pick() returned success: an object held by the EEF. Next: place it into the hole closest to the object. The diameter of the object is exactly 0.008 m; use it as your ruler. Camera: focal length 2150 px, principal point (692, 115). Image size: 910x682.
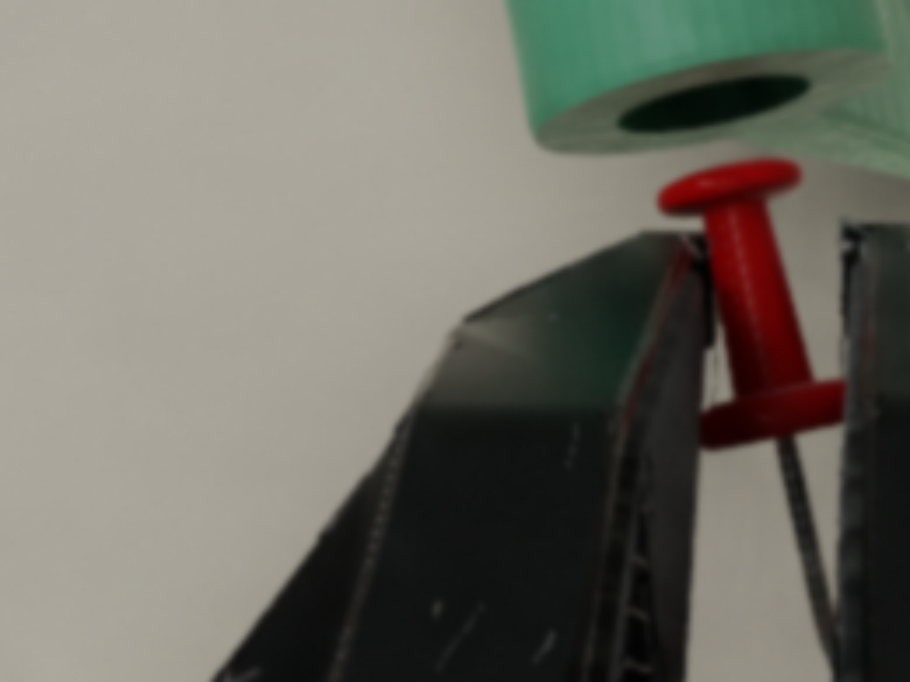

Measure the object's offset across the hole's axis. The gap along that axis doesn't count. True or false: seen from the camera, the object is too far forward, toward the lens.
True
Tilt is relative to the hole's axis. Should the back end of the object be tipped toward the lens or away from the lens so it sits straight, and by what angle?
Toward the lens, 4°
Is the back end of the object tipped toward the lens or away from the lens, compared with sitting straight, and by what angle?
Away from the lens, 4°
